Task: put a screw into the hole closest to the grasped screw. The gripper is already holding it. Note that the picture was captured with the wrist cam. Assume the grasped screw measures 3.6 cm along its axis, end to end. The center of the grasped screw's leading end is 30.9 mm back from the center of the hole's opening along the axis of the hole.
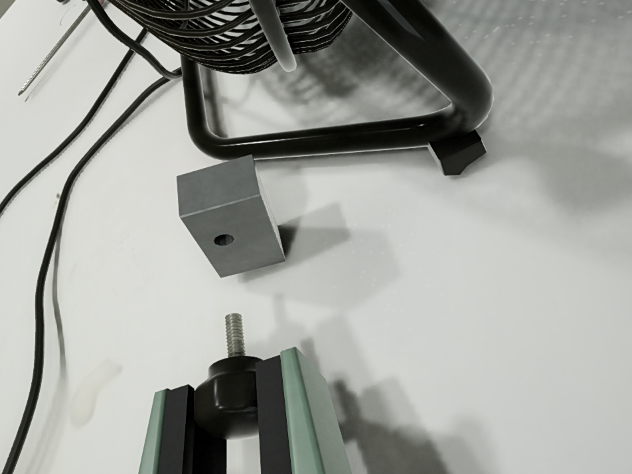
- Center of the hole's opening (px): (223, 240)
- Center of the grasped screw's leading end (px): (233, 317)
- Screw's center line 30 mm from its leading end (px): (241, 412)
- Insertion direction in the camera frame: [-0.14, -0.79, 0.60]
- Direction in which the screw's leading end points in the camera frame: [-0.09, -0.74, 0.67]
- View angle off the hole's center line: 57°
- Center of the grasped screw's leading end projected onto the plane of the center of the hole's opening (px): (222, 239)
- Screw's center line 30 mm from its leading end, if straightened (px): (246, 414)

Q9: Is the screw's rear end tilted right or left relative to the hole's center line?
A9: Left

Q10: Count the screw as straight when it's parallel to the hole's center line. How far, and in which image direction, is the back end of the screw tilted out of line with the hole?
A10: 3° to the left

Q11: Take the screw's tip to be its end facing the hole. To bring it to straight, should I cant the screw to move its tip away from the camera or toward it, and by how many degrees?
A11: Tip toward the camera, 5°
